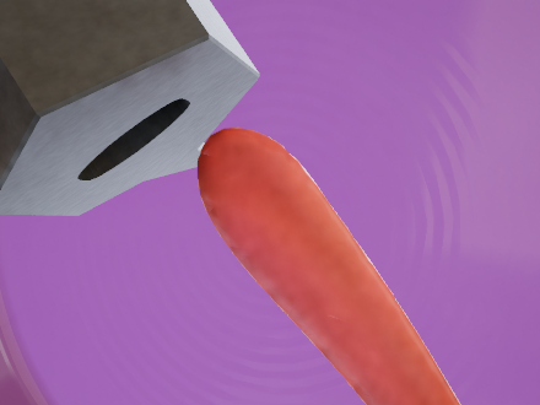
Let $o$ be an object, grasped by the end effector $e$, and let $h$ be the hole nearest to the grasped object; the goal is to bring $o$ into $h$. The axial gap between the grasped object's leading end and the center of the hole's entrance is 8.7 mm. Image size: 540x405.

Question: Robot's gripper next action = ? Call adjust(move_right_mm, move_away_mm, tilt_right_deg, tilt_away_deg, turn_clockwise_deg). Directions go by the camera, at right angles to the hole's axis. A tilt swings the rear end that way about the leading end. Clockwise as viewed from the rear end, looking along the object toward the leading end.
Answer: adjust(-12.3, 6.4, -2, -5, 0)
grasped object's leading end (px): (213, 133)
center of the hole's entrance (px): (133, 140)
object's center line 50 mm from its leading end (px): (379, 372)
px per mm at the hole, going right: 5.6
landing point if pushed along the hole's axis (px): (185, 92)
